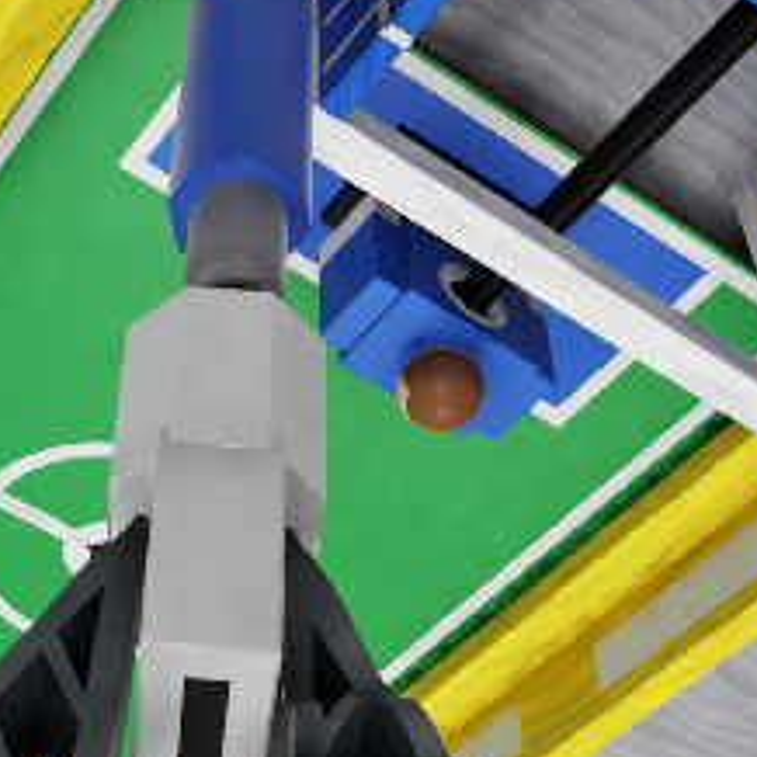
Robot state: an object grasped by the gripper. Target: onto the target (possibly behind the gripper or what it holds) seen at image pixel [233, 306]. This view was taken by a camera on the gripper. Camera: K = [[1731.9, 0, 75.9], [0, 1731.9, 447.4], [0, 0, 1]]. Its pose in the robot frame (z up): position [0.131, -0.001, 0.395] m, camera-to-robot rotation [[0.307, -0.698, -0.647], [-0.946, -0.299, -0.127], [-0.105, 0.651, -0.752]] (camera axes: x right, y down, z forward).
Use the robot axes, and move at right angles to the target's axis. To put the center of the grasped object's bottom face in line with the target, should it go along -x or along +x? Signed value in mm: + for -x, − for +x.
-3.9
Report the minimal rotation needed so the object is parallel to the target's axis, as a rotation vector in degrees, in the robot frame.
[-2, 4, 0]
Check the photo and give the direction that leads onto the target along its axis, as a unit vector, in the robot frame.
[0.00, 0.00, -1.00]
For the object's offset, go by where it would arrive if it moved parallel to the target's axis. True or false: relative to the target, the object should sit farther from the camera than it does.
False
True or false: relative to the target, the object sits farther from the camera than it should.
True
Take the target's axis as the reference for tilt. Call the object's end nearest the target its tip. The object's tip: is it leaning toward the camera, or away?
toward
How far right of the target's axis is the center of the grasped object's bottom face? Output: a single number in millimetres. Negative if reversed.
-0.5
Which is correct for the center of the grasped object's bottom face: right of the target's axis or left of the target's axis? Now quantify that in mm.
0.5 mm left
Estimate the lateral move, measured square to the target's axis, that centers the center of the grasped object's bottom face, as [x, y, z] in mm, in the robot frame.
[3.9, 0.8, 0.0]
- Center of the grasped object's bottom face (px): x=223, y=362
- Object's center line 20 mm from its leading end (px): x=213, y=542
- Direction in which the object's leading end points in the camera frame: [0.10, -0.70, 0.70]
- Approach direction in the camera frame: [0.11, -0.65, 0.75]
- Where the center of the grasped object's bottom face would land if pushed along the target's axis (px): x=225, y=344
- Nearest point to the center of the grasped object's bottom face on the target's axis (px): x=232, y=323
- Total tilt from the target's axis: 4°
